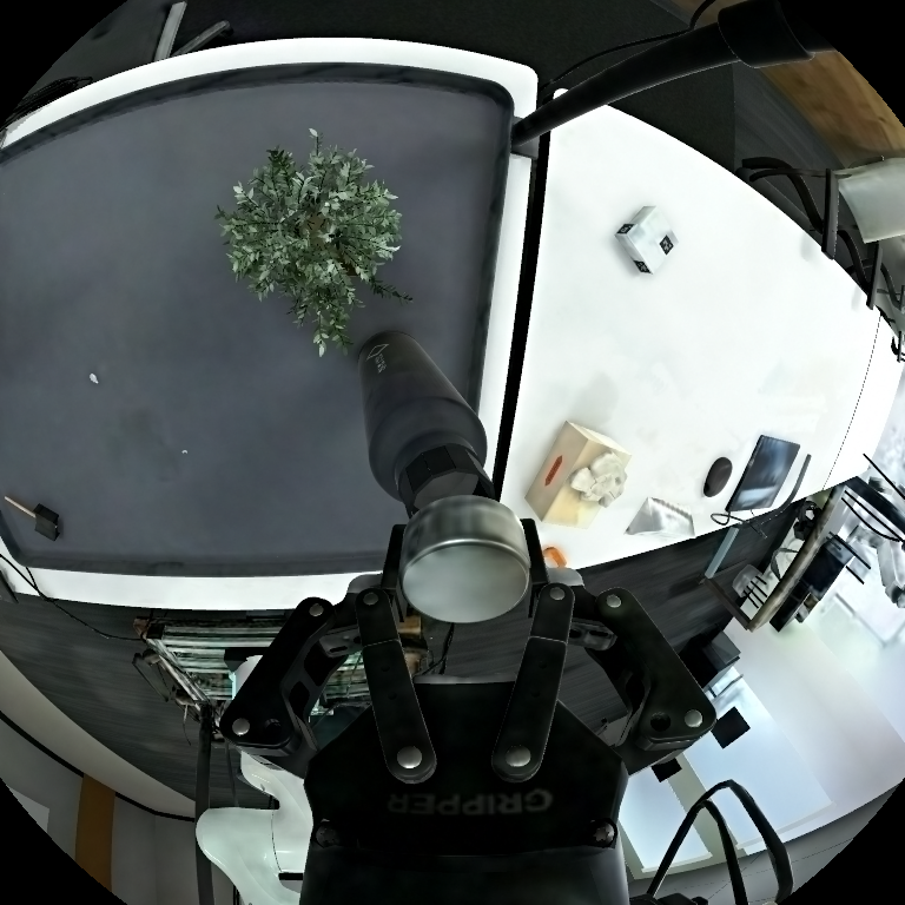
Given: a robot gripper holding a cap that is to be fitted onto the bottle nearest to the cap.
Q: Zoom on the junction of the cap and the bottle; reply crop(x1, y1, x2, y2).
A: crop(320, 360, 570, 610)
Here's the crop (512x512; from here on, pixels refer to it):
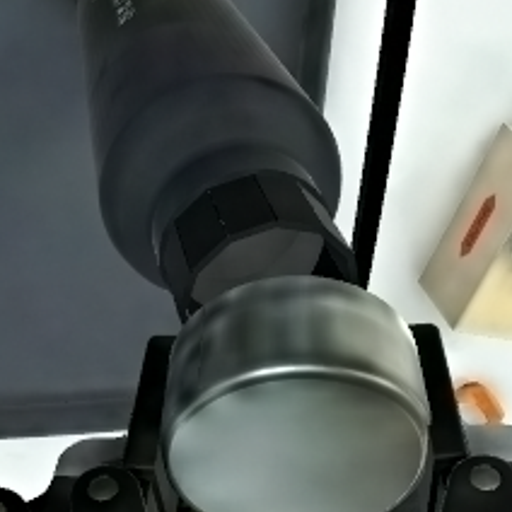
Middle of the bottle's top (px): [271, 302]
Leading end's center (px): [294, 374]
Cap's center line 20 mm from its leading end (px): [297, 449]
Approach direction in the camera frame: [-0.26, -0.47, 0.84]
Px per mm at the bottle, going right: 4.3
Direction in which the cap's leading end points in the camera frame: [-0.01, -0.51, 0.86]
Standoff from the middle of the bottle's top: 28.4 mm
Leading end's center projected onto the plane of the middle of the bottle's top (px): [258, 292]

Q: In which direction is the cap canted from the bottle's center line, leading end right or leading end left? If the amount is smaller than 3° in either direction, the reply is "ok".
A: Right

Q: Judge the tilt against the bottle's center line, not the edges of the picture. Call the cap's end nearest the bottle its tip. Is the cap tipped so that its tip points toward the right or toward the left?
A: Its tip points toward the right.

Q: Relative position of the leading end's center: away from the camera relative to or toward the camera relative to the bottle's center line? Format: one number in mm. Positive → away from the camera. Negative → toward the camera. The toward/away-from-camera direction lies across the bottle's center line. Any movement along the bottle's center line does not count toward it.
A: -4.2

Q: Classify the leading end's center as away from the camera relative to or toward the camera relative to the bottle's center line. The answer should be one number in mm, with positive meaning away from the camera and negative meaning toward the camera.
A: -4.2

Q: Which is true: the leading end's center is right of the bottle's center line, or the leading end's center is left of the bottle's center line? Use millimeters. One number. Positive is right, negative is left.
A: -1.8

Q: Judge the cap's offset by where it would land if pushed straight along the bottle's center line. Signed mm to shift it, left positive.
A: -1.8 mm
